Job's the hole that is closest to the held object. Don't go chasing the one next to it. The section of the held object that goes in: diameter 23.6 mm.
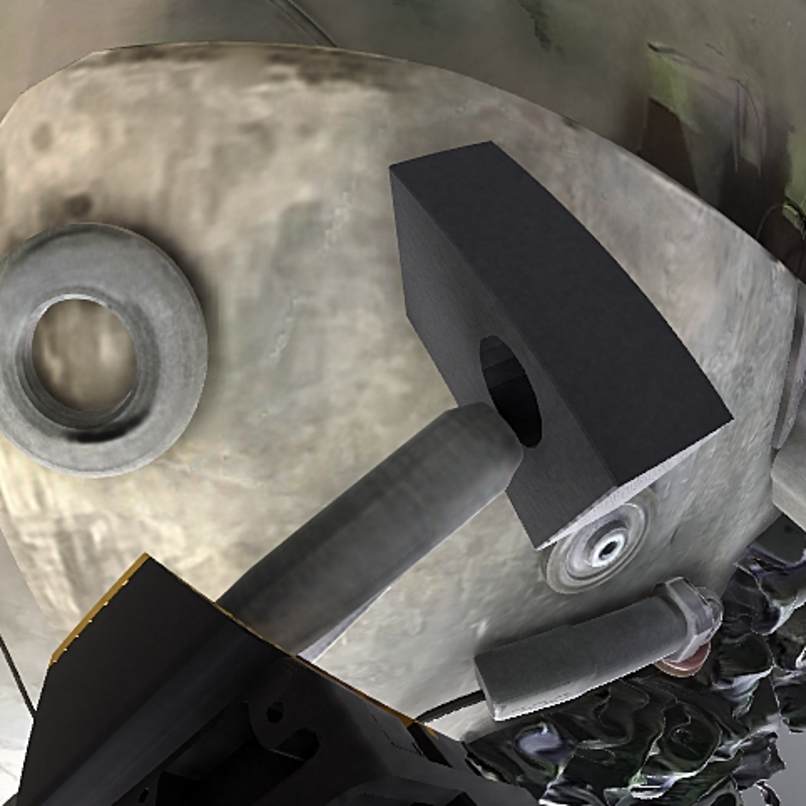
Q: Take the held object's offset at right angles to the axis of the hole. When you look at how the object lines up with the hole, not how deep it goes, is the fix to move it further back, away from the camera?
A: No

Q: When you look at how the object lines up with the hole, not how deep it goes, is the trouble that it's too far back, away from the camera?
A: Yes

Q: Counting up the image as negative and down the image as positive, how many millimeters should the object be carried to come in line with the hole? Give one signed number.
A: -7 mm

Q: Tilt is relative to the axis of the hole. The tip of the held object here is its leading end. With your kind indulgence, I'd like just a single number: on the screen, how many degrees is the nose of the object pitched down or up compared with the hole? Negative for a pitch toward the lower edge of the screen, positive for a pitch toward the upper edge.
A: +15°
